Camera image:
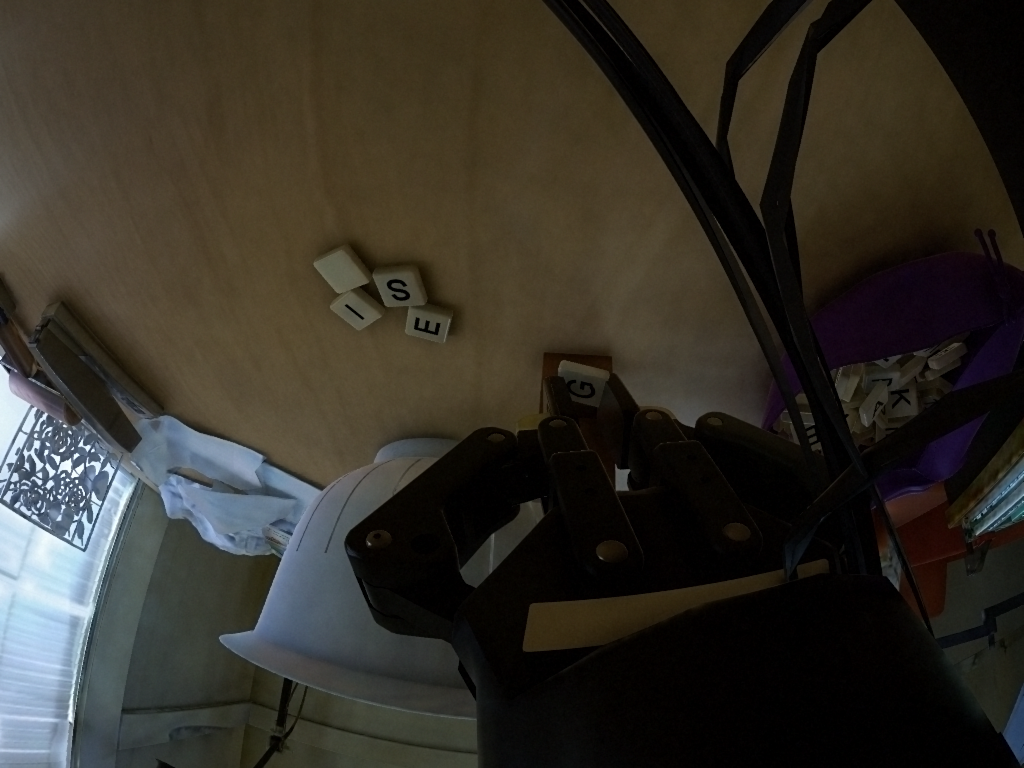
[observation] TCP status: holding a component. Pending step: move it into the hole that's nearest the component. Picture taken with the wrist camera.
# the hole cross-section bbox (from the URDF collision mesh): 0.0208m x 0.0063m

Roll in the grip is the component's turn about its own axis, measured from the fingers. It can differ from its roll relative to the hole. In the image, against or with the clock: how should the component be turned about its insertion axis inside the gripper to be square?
against the clock

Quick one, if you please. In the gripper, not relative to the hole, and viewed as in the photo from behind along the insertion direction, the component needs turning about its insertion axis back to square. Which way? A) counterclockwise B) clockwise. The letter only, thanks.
A

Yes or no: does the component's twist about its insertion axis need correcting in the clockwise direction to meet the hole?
No

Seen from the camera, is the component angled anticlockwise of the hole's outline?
No
